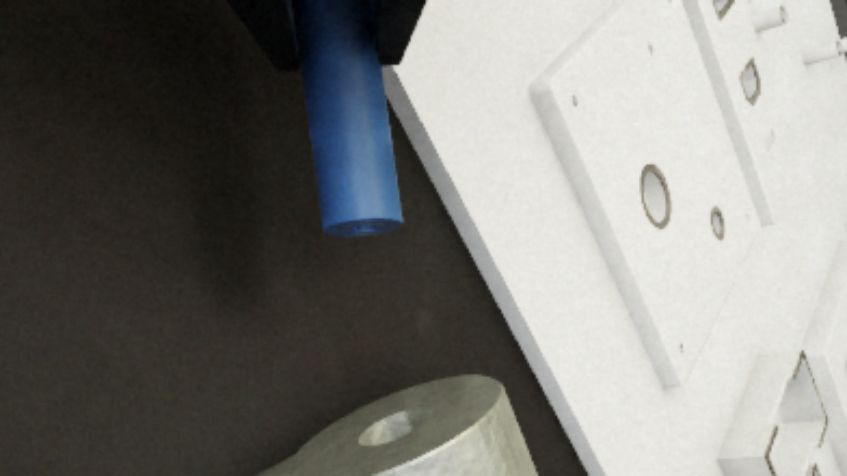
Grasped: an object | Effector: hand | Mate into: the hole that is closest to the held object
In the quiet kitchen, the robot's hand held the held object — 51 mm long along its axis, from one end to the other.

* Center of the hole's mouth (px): [395, 425]
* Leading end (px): [364, 233]
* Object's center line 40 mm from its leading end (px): [334, 18]
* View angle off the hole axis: 72°
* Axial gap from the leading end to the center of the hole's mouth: 3.7 cm
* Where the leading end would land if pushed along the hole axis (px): [437, 409]
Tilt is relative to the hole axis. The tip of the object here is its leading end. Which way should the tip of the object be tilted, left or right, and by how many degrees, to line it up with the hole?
Right, 15 degrees
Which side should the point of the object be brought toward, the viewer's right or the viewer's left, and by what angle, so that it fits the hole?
The viewer's right, 15°
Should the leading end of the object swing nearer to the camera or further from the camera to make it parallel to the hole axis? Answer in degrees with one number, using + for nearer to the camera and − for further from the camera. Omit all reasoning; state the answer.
-18
